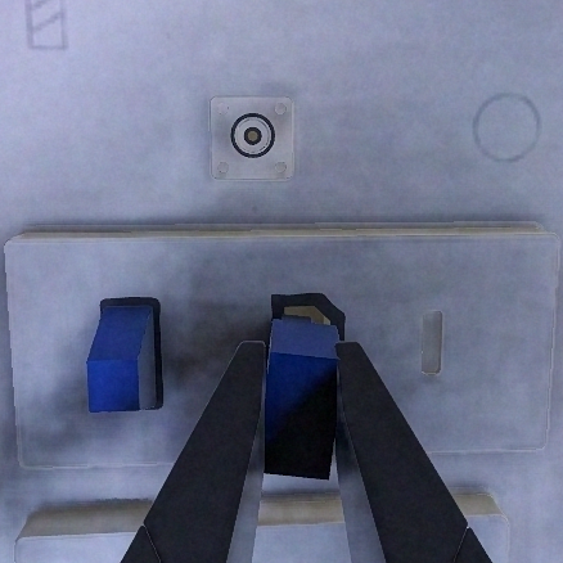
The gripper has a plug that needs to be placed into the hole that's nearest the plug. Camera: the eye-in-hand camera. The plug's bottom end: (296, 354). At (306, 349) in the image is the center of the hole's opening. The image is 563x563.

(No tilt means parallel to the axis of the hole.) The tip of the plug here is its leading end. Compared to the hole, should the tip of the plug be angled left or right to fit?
Left.
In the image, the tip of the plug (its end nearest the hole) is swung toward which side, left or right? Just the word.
right
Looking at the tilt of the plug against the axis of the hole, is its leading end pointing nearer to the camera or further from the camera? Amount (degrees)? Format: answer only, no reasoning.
1° nearer
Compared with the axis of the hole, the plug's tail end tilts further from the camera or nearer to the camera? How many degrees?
1° further
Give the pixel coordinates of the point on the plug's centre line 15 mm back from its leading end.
(298, 385)
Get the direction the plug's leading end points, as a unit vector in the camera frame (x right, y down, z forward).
[0.01, -0.16, 0.99]
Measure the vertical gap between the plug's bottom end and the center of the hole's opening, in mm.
2.8
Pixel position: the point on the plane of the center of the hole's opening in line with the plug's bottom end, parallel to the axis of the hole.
(295, 349)
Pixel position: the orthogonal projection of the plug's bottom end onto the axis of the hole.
(307, 353)
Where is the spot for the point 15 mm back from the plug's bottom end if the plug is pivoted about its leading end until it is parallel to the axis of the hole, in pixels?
(304, 383)
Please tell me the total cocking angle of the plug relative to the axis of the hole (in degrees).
5
